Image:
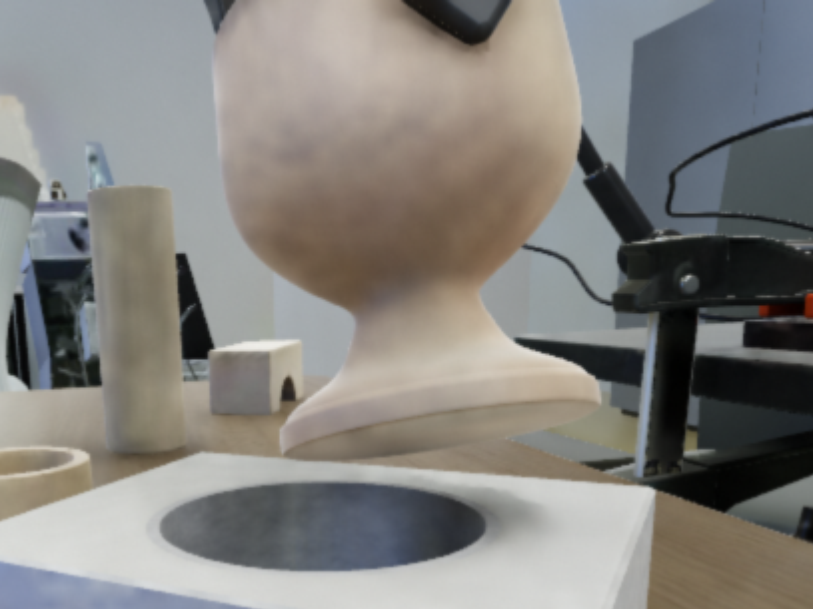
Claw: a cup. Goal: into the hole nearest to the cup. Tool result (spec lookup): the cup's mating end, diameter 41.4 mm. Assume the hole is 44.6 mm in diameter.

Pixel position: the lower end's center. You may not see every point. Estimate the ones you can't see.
x=434, y=435
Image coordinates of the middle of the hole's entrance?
x=318, y=518
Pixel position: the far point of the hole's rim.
x=327, y=481
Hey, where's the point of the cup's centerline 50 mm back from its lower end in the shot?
x=381, y=85
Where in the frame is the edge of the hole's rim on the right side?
x=485, y=520
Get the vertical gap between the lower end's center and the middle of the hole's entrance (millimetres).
11.3 mm
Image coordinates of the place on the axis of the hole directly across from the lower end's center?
x=317, y=438
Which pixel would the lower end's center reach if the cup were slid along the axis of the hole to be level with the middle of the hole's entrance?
x=433, y=517
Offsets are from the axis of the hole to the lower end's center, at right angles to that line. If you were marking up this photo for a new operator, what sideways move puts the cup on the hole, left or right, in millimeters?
Left, 15.6 mm
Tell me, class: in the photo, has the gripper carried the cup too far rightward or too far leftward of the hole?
It has carried it too far rightward.
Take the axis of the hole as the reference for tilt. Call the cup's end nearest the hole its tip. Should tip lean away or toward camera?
away
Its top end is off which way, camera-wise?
Away from the camera.
